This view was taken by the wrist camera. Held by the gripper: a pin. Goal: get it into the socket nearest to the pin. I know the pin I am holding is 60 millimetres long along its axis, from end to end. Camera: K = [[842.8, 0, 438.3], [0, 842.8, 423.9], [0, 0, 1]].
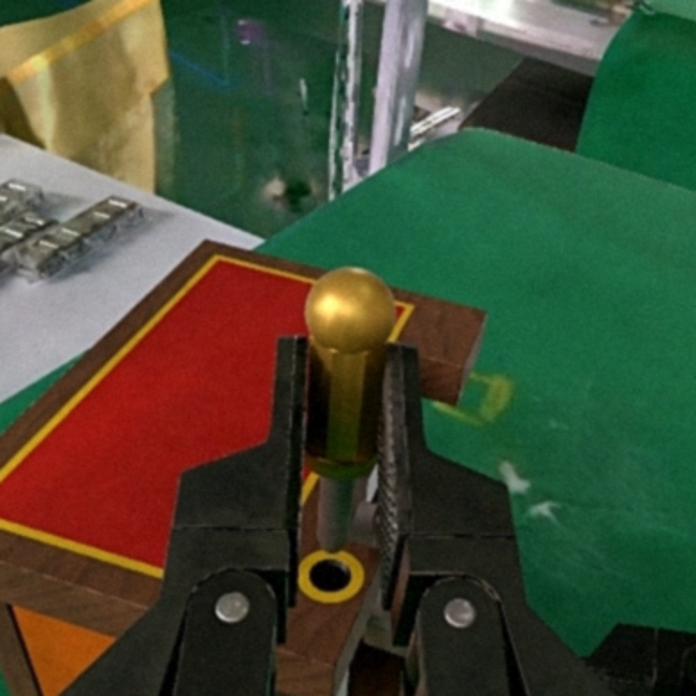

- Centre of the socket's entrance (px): [330, 575]
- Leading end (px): [332, 546]
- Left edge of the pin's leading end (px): [319, 546]
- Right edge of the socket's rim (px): [349, 575]
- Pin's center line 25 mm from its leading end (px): [339, 449]
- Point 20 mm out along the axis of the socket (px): [334, 505]
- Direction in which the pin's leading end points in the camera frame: [-0.13, 0.77, 0.62]
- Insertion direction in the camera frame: [-0.12, 0.75, 0.66]
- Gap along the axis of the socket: 5 mm
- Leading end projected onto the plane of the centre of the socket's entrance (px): [331, 564]
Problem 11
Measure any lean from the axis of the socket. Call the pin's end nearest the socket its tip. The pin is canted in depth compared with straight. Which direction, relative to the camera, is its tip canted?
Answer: Toward the camera
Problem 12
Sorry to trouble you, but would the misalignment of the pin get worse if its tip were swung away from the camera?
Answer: No
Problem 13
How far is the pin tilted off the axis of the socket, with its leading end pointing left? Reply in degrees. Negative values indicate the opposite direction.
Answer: 1
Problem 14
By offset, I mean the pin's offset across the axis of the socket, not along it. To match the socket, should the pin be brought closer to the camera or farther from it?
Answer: Closer
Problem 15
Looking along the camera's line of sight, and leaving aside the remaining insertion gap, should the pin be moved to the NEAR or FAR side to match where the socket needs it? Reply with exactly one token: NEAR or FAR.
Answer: NEAR
